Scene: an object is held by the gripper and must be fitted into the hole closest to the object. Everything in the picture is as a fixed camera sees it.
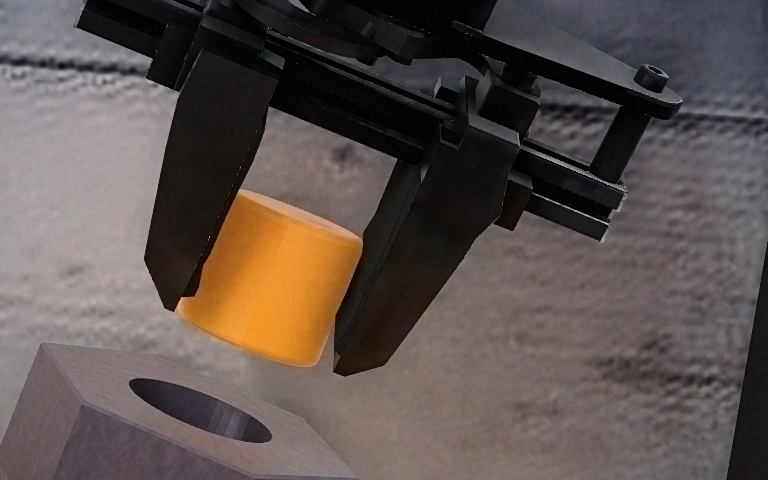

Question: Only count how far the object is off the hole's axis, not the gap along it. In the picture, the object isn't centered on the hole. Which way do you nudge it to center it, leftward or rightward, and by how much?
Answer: Leftward, 2.8 mm

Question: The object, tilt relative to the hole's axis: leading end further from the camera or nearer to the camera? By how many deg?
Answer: 3° nearer

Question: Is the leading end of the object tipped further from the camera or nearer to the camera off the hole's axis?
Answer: nearer
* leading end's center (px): (245, 339)
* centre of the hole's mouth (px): (200, 409)
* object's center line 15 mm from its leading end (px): (276, 264)
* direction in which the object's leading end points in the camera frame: [-0.37, 0.92, 0.08]
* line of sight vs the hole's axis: 77°
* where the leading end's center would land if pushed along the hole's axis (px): (215, 415)
